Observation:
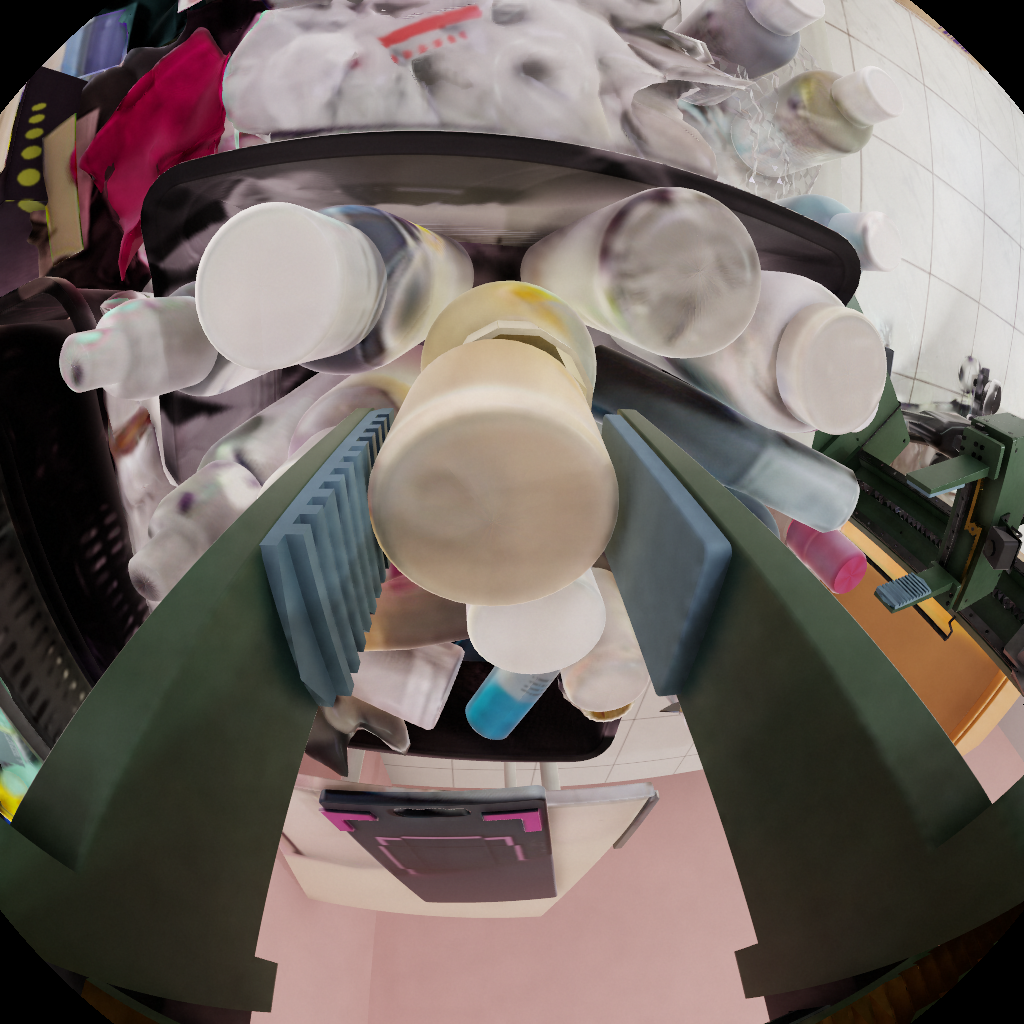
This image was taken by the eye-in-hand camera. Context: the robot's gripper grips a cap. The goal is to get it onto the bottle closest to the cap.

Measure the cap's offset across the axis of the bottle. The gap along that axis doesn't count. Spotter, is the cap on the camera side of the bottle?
No

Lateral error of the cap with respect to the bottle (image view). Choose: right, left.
Left

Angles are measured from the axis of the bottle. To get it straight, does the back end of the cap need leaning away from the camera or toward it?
Toward the camera
